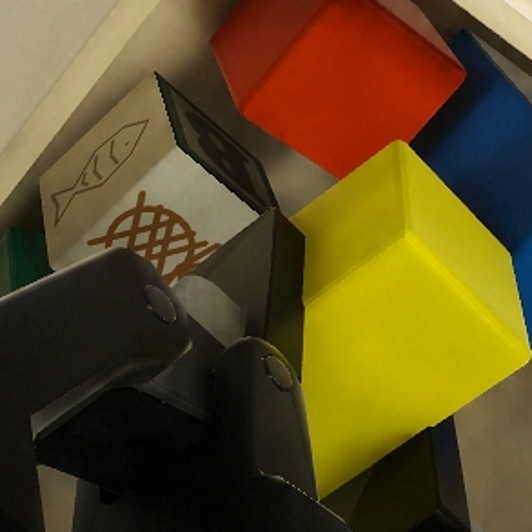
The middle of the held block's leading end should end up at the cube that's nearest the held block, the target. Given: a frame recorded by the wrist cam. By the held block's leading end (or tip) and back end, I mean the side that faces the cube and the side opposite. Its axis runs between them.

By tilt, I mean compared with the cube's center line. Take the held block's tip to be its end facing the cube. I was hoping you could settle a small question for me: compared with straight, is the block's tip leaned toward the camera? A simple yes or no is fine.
No
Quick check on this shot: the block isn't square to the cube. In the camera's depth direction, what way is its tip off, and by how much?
Away from the camera, 5°
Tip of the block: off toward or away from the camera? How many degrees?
Away, 5°
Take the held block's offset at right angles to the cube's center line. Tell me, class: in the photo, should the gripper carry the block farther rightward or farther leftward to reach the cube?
It should carry it farther leftward.
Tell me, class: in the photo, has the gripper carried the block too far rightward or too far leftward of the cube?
It has carried it too far rightward.
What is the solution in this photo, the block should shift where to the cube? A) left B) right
A
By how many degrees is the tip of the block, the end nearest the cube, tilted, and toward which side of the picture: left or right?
13° to the right
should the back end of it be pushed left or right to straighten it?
right
